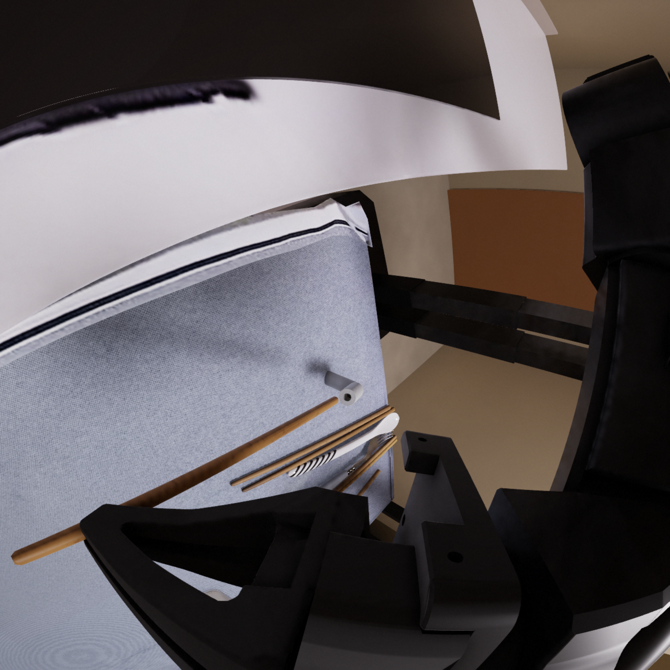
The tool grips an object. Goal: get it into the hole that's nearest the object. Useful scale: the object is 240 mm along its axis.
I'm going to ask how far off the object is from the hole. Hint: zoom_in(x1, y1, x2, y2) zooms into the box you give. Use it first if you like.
zoom_in(290, 360, 390, 460)
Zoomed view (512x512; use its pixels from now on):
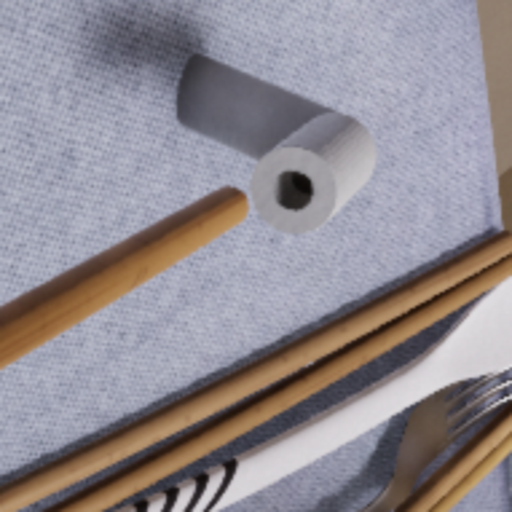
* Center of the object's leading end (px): (231, 204)
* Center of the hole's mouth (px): (293, 190)
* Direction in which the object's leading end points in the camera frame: [0.38, -0.04, 0.92]
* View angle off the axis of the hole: 21°
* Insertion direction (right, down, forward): [0.30, -0.05, 0.95]
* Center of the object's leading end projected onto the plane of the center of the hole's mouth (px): (281, 165)

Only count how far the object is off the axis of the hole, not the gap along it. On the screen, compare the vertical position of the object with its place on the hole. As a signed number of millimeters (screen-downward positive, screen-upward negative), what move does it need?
+4.4 mm

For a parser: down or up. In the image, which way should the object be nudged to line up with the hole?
down

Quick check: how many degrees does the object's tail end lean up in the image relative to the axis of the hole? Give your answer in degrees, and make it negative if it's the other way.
1

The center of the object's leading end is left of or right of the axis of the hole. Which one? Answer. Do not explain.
Left

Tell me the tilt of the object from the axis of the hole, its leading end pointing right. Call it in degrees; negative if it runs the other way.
5

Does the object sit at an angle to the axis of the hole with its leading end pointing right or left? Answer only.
Right
